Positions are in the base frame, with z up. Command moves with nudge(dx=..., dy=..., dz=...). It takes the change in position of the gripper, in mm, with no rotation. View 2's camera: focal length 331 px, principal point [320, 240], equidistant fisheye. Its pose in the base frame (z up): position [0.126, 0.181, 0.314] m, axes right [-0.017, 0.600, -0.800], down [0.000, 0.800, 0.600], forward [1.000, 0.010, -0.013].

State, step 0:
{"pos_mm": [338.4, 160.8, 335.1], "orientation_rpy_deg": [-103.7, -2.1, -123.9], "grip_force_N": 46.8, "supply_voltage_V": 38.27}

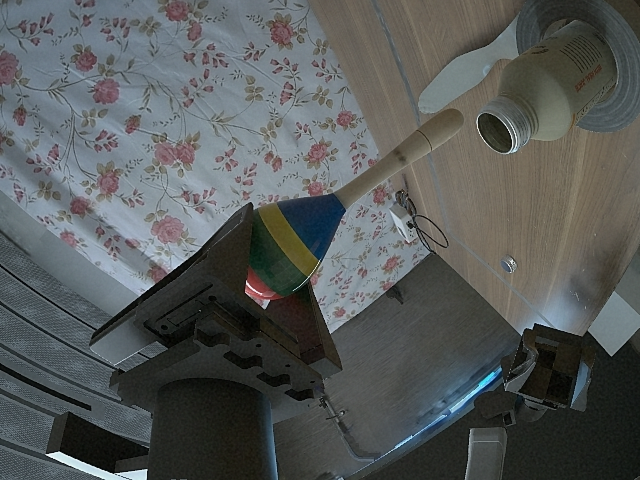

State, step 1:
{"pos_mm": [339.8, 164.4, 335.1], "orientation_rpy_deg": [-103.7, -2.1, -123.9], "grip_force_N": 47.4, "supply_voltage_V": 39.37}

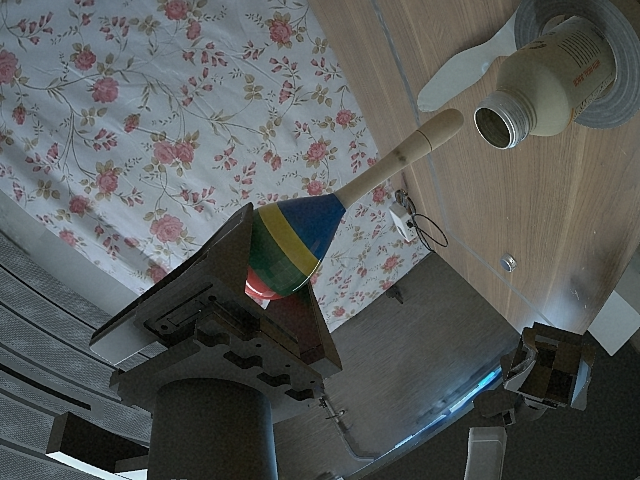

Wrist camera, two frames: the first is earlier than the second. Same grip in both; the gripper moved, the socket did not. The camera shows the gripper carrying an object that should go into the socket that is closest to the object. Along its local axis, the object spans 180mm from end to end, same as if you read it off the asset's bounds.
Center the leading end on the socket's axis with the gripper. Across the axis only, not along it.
nudge(dx=-7.6, dy=19.5, dz=0.0)

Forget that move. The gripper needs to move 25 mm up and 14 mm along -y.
nudge(dx=0.0, dy=-14.0, dz=25.0)

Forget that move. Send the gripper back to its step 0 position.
nudge(dx=-1.4, dy=-3.6, dz=0.0)
